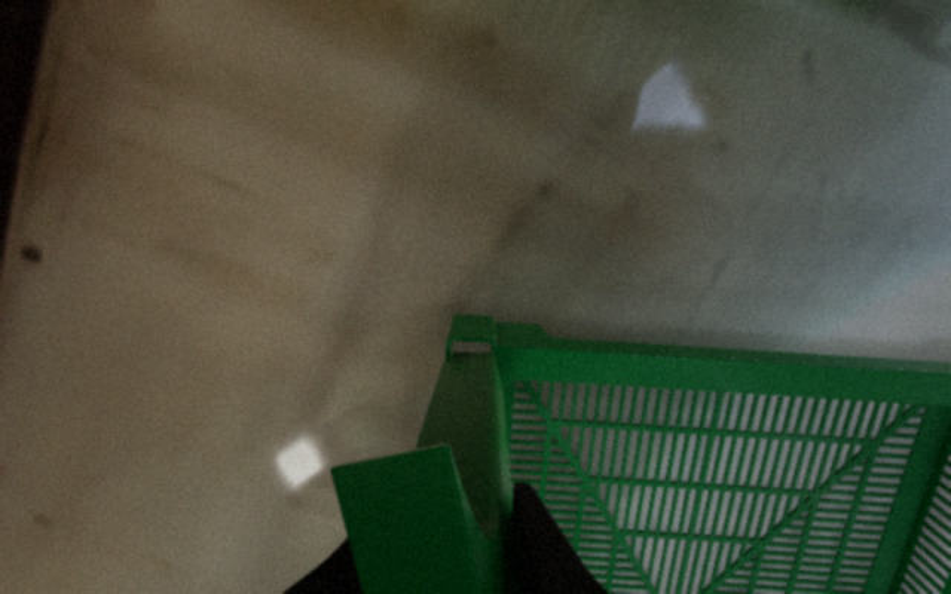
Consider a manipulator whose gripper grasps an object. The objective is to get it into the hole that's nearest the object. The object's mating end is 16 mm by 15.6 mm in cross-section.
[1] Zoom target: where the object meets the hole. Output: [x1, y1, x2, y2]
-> [410, 290, 580, 460]
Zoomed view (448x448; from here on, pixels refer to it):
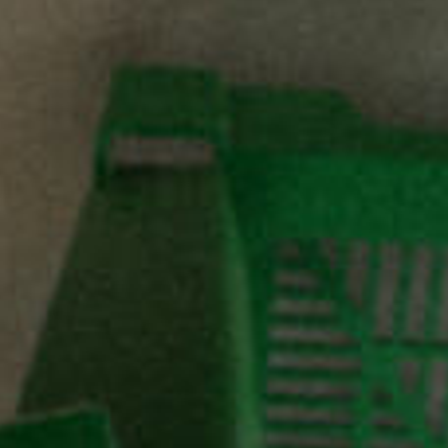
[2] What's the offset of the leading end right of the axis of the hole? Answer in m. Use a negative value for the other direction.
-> 0.002
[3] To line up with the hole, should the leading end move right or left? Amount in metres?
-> left, 0.002 m
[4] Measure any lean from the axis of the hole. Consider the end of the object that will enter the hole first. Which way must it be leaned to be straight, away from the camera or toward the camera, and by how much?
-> Toward the camera, 11°
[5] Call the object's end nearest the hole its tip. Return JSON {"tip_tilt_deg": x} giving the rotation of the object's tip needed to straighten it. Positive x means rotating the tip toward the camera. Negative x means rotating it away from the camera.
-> {"tip_tilt_deg": 11}
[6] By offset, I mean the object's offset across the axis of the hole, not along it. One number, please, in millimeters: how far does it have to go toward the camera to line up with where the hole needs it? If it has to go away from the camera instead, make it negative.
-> +4 mm
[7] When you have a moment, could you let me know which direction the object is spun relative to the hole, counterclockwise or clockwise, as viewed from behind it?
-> Counterclockwise
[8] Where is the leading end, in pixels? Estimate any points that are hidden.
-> (170, 222)
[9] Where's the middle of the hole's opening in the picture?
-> (158, 188)
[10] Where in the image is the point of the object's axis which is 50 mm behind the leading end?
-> (160, 341)
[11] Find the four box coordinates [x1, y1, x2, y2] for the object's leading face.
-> [106, 160, 234, 284]
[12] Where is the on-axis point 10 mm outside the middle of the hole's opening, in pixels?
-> (155, 218)
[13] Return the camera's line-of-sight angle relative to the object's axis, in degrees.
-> 15 deg
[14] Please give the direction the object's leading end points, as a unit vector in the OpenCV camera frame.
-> [0.02, -0.13, 0.99]
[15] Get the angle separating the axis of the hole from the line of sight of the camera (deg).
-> 25 deg
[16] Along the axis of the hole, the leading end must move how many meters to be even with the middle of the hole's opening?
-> 0.002 m
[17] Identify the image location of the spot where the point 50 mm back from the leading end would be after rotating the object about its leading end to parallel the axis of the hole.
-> (156, 417)
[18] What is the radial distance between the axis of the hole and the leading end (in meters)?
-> 0.005 m
